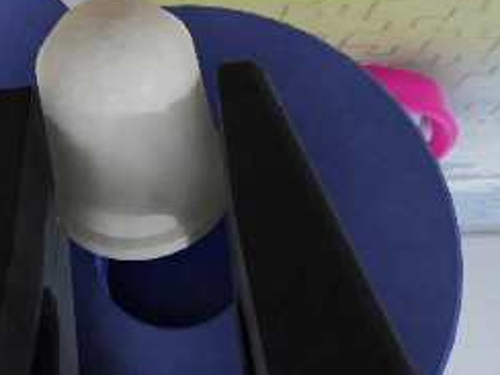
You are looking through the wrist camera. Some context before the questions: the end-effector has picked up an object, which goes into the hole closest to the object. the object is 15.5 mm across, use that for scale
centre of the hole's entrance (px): (173, 250)
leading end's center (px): (141, 183)
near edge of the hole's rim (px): (190, 327)
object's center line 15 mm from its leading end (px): (112, 58)
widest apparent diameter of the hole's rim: 158 px
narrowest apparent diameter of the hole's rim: 151 px
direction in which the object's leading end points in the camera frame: [0.18, 0.60, 0.78]
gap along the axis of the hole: 23.4 mm
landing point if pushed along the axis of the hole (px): (158, 254)
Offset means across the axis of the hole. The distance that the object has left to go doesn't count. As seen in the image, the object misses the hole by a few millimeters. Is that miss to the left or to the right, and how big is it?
To the left, 1.6 mm
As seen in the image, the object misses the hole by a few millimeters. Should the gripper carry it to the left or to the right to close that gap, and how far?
To the right, 1.6 mm
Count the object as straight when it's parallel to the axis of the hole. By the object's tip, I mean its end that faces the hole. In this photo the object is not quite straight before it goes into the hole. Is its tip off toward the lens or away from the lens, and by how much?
Toward the lens, 19°
